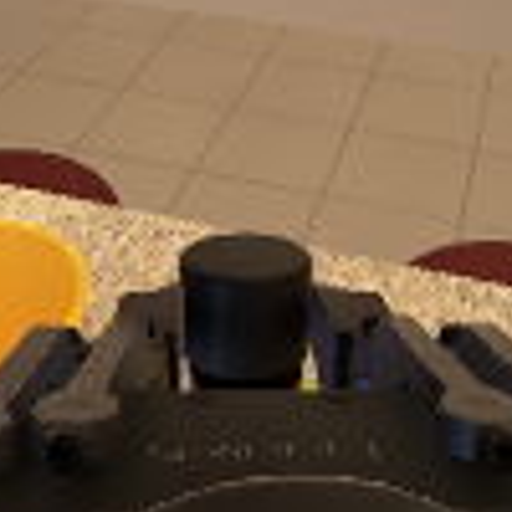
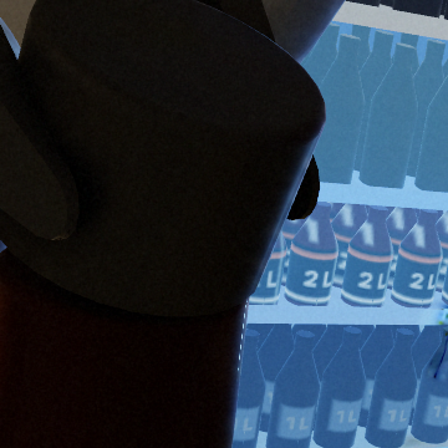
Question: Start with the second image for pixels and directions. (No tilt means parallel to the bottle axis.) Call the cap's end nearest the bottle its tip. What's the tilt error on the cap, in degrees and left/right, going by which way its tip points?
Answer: 10° left

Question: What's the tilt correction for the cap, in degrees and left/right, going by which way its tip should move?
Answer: 10° right

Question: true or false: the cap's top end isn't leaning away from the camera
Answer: true

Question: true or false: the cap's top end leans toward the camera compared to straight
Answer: true

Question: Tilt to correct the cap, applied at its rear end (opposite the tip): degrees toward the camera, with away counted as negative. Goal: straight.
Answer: -15°

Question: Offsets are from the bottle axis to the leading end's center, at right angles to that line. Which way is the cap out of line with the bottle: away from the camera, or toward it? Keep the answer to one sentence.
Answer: It is out of line away from the camera.

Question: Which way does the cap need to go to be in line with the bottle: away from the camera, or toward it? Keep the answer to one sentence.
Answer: It needs to go toward the camera.

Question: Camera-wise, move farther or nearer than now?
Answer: Nearer
